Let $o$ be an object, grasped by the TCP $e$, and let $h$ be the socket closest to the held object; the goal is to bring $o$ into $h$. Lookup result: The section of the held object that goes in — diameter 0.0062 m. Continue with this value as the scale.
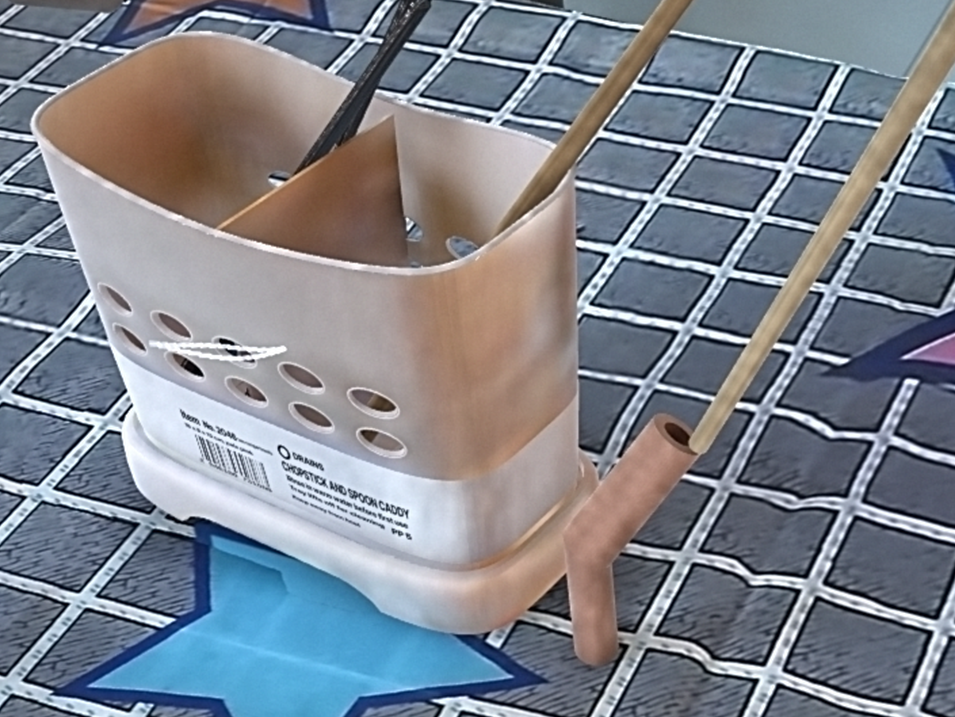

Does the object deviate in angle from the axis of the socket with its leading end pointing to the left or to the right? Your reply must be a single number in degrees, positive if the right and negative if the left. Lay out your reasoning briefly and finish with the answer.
Leading end at (696, 448)
50 mm back along its center line: (784, 306)
If it were straight, that would be at (802, 317)
The difference has a component of 21.1 px to the left
At about 3.72 px/mm, that's 21.1 / 3.72 = 5.7 mm
Its back end leans asin(5.7 / 50) = 7° that way, so its leading end points to the right
Answer: 7
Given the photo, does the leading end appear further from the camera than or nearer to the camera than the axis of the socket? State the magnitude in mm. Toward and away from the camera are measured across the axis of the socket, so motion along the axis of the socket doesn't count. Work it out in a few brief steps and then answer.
Leading end at (696, 448), socket at (678, 434)
Gap along the axis ≈ 2.8 mm
Pushed straight in, it lands at (690, 455)
Its miss has a component of 9.1 px nearer to the camera
Scale that way ≈ 1.5 px/mm
Offset = 9.1 / 1.5 = 6.1 mm
Answer: nearer, 6.1 mm
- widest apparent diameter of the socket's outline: 34 px
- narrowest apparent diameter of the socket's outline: 14 px
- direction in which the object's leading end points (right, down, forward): [-0.49, 0.74, 0.46]
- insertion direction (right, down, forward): [-0.58, 0.68, 0.44]
